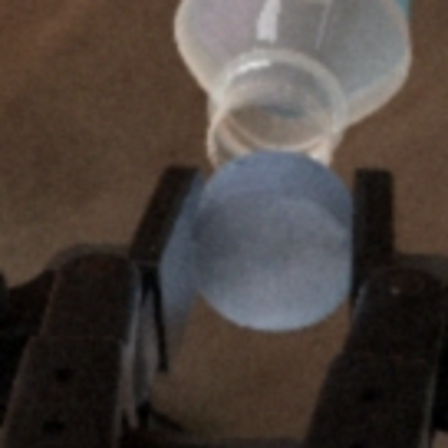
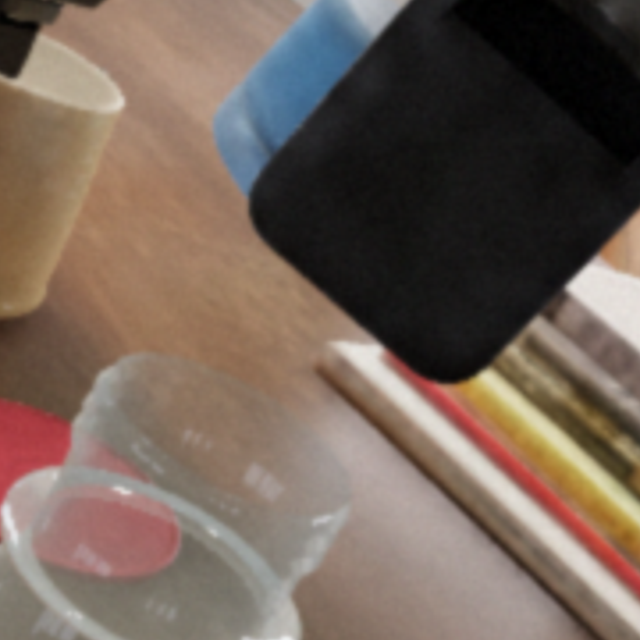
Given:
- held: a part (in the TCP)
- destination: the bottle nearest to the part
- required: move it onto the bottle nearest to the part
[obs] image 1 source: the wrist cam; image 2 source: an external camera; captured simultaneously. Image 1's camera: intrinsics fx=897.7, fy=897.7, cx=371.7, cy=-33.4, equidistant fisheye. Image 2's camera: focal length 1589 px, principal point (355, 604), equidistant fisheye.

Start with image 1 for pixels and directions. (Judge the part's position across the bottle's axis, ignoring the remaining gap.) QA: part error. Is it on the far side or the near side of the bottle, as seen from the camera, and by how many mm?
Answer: Near side, 1.3 mm
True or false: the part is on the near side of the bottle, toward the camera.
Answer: True
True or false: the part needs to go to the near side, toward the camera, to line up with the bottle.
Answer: False
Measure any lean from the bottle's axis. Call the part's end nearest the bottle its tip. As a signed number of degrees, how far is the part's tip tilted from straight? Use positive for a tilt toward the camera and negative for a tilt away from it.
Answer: -12°
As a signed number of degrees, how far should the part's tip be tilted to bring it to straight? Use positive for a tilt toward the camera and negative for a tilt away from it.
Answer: +12°
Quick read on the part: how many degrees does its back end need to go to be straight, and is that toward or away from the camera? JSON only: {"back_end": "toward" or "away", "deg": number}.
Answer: {"back_end": "away", "deg": 12}
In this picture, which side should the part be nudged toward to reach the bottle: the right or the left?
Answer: It should be nudged toward the left.
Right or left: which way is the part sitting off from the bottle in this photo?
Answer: right
